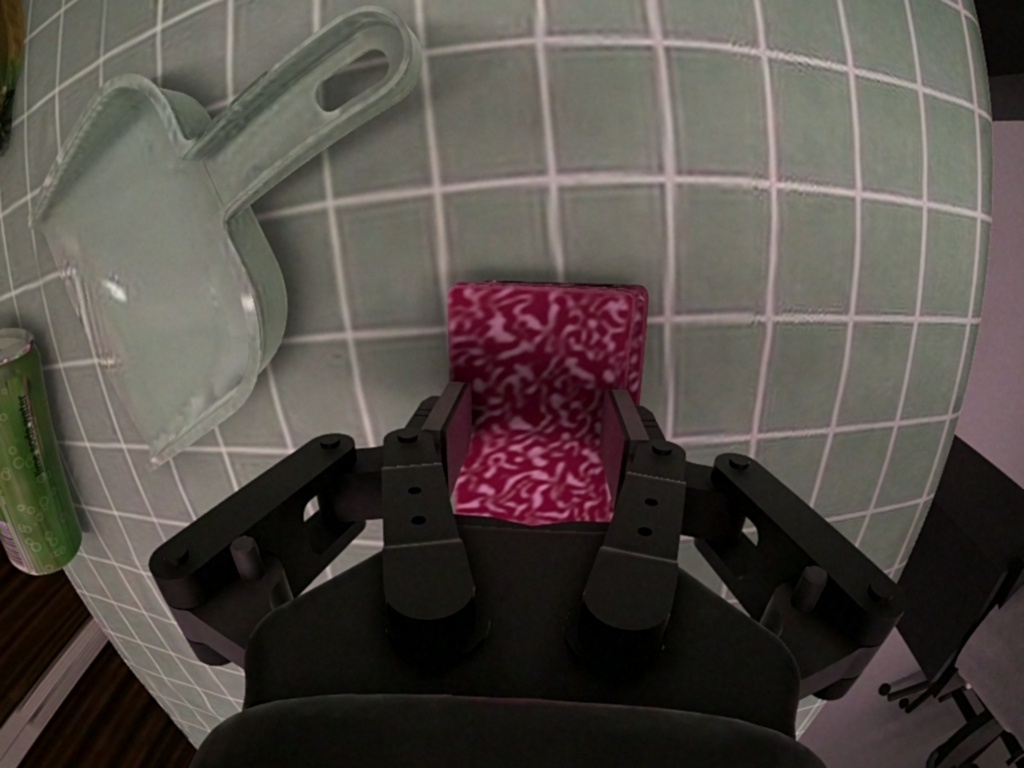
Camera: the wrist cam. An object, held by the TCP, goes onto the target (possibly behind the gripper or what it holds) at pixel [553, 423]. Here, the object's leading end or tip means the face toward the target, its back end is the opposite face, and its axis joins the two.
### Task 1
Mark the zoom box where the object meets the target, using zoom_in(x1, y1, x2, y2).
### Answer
zoom_in(220, 130, 730, 640)
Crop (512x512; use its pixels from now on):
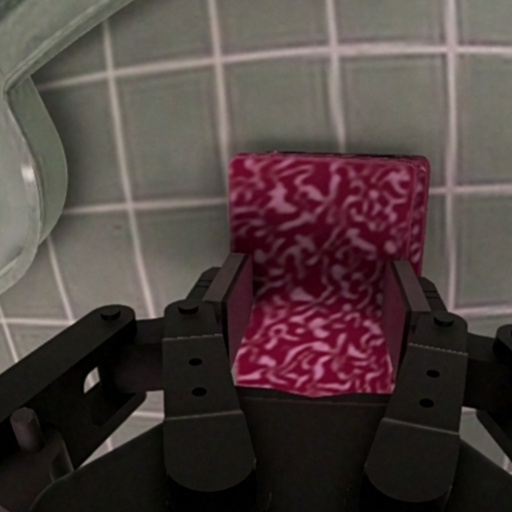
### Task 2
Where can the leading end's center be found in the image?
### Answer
(318, 287)
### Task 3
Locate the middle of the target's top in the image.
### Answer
(335, 294)
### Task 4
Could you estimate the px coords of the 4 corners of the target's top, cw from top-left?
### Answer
(246, 161), (431, 166), (403, 398), (254, 395)
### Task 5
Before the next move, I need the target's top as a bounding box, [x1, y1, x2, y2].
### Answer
[246, 161, 431, 398]
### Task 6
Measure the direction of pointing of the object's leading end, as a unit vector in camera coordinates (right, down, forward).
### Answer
[0.06, -0.39, 0.92]
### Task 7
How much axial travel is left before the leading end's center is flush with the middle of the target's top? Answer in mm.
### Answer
1.2 mm
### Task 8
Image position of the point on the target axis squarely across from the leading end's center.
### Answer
(335, 295)
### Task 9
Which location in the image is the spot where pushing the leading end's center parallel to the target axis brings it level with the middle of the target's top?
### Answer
(318, 285)
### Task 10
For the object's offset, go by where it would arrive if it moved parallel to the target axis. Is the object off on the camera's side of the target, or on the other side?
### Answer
the camera's side
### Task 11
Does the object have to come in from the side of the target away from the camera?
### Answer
No
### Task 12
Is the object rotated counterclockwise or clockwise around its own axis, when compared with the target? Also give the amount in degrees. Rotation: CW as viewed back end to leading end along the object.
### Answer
clockwise, 1.2°
